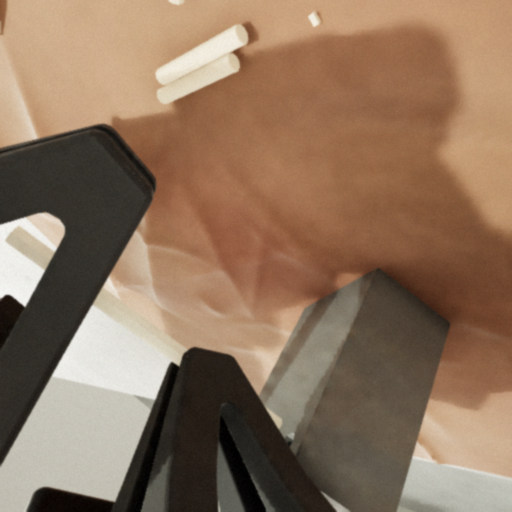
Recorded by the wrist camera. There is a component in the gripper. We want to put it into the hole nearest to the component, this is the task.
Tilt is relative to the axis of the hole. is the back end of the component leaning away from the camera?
no

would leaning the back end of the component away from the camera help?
yes
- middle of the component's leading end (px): (276, 425)
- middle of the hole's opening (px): (286, 442)
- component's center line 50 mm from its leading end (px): (127, 317)
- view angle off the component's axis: 57.9 deg
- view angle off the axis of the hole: 67.5 deg
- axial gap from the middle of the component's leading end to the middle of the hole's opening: 0.51 cm
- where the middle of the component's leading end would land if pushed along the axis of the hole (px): (291, 436)
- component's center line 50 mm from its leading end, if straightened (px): (124, 318)
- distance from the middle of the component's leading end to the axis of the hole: 0.22 cm
